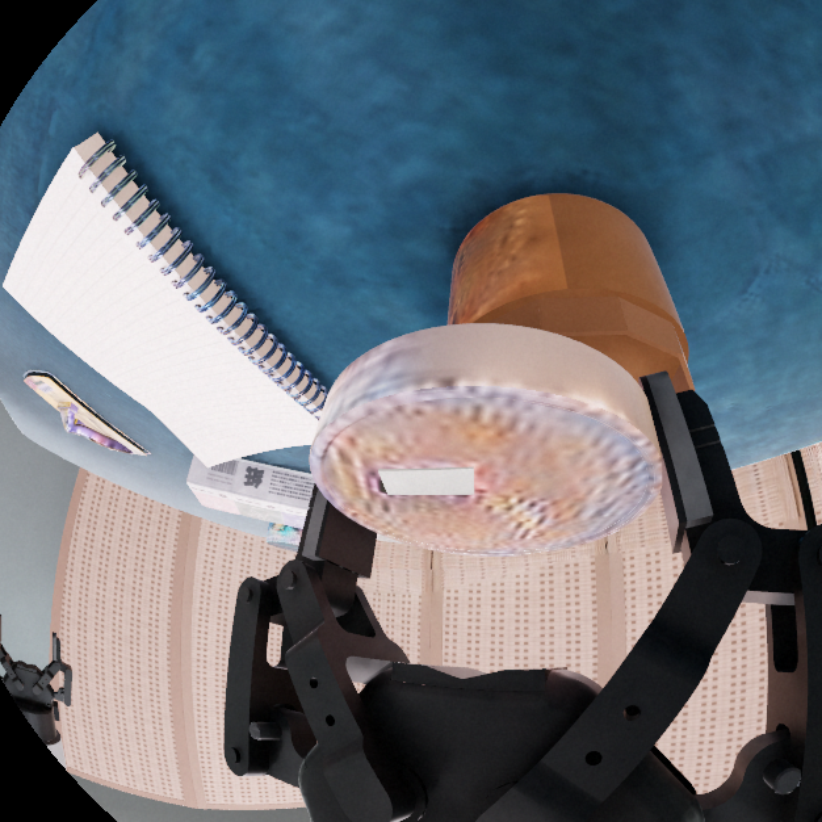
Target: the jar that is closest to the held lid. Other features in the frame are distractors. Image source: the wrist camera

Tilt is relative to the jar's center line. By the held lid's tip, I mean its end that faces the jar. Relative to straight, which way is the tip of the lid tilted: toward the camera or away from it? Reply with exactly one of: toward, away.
away
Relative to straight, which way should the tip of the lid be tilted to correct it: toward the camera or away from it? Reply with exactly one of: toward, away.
toward
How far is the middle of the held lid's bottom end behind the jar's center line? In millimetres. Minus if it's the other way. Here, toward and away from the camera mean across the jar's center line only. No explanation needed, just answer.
-13.2
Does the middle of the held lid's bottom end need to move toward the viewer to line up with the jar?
No
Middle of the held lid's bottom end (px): [487, 452]
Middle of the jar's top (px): [572, 412]
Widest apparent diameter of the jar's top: 250 px
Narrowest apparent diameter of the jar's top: 126 px
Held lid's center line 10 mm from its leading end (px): [485, 487]
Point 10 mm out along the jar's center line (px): [575, 442]
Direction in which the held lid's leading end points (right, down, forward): [0.04, -0.76, 0.64]
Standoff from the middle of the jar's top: 17.6 mm
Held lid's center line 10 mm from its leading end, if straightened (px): [487, 490]
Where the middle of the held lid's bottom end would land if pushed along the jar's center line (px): [488, 393]
